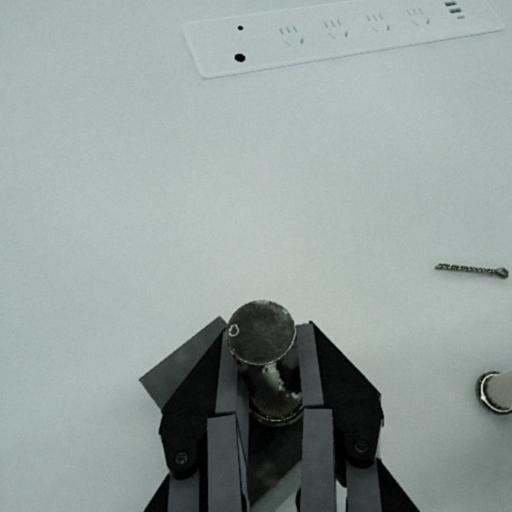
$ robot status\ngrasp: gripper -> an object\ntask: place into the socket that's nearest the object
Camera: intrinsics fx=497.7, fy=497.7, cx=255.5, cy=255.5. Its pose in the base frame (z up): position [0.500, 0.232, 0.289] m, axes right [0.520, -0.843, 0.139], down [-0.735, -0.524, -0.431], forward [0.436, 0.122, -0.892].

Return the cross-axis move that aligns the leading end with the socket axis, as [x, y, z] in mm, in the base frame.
[-14.1, 7.0, -2.2]
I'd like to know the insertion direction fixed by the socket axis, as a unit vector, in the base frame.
[0.00, -0.30, -0.95]
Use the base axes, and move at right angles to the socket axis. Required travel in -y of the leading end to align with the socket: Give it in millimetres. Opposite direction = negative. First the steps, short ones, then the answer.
Move right ≈ -15.5 mm, along [0.77, -0.61, 0.19]
Move away from the camera ≈ -3.4 mm, along [0.64, 0.73, -0.23]
y: -15.5 × -0.61 + -3.4 × 0.73 = 7.0 mm
Answer: -7.0
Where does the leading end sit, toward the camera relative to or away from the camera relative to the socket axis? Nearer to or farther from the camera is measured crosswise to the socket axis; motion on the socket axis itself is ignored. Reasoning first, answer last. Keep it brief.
Leading end at x=277, y=393, socket at x=244, y=419
Gap along the axis ≈ 5.1 mm
Pushed straight in, it lands at x=278, y=398
Its miss has a component of 8.4 px away from the camera
Scale that way ≈ 2.49 px/mm
Offset = 8.4 / 2.49 = 3.4 mm
Answer: Away
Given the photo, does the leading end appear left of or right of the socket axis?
Right
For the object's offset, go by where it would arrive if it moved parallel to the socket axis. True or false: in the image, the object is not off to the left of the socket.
True
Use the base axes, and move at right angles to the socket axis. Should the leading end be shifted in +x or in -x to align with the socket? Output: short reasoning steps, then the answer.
Move right ≈ -15.5 mm, along [0.77, -0.61, 0.19]
Move away from the camera ≈ -3.4 mm, along [0.64, 0.73, -0.23]
x: -15.5 × 0.77 + -3.4 × 0.64 = -14.1 mm
Answer: -x
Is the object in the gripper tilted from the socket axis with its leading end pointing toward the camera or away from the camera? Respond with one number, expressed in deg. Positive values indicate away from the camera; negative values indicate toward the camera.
4
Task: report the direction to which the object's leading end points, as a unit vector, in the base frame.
[0.06, -0.26, -0.97]
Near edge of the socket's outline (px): x=255, y=453
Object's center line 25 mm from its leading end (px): x=272, y=374
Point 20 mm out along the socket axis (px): x=236, y=403
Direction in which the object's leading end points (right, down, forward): [0.11, 0.51, 0.85]
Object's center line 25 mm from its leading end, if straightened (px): x=271, y=369
